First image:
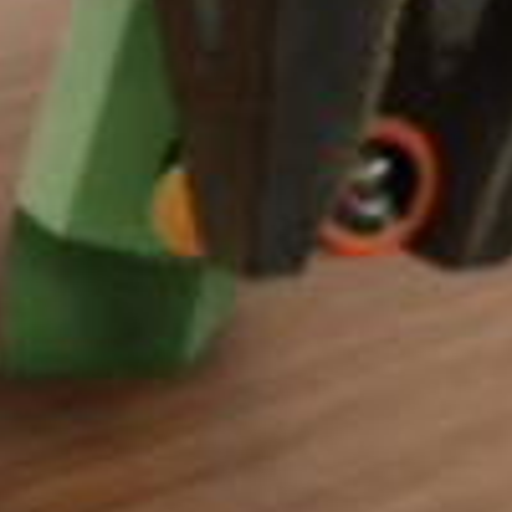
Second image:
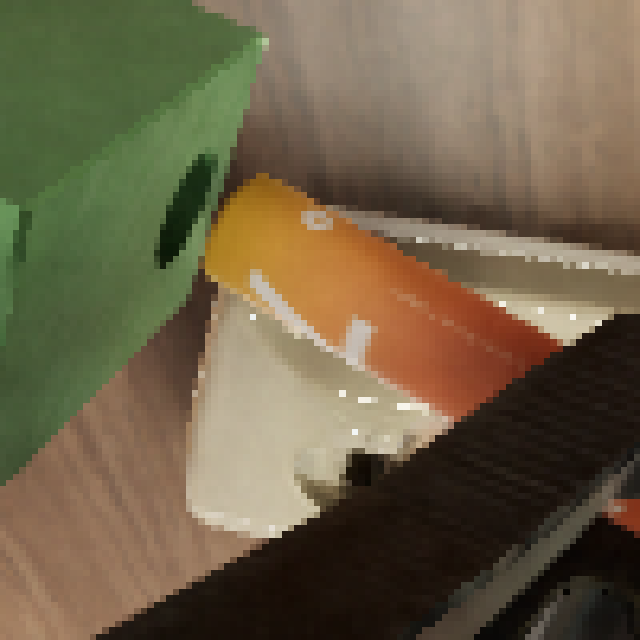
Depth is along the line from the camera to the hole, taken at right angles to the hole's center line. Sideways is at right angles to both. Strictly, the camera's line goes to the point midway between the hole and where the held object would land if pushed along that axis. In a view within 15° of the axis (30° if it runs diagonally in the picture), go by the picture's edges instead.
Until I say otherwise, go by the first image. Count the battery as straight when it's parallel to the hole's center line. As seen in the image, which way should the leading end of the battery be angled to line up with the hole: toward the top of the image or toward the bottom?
top
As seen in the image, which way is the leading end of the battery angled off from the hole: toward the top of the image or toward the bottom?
bottom
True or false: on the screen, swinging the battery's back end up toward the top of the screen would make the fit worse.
True
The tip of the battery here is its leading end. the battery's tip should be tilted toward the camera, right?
yes
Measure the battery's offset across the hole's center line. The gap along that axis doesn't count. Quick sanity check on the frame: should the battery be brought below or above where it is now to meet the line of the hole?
Above
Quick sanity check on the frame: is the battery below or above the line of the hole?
Below
